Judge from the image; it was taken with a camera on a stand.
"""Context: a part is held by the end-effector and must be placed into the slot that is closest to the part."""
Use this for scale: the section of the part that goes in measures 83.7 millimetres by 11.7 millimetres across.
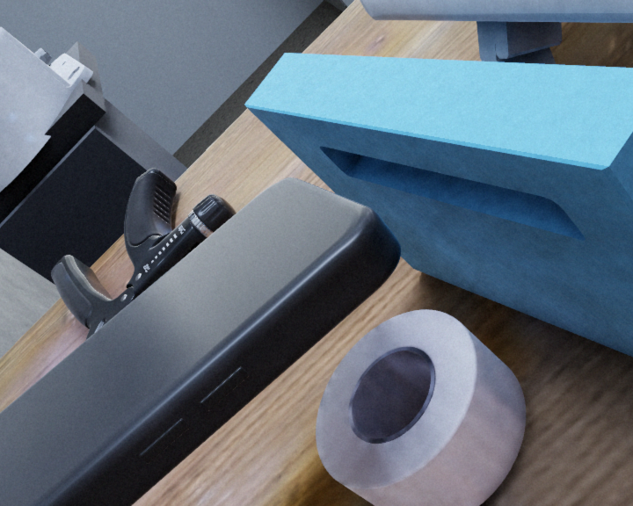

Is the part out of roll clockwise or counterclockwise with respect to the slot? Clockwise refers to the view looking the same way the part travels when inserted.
Counterclockwise
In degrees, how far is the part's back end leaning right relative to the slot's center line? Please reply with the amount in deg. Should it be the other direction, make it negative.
-13
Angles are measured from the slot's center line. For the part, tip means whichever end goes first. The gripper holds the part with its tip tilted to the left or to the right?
The tip is tilted to the right.
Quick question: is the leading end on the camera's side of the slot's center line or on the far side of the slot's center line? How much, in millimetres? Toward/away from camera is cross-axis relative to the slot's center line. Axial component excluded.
8.8 mm to the far side
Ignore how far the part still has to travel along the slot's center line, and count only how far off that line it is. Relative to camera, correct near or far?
Near
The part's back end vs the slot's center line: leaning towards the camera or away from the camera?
Away
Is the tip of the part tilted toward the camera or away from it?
toward
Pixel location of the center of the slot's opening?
(428, 185)
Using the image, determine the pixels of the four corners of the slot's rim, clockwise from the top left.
(315, 144), (555, 199), (588, 242), (346, 175)
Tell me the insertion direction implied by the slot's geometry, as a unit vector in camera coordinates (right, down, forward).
[0.58, -0.80, 0.15]
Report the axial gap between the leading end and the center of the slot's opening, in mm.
14.0
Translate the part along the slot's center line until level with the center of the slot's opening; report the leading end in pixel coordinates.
(374, 158)
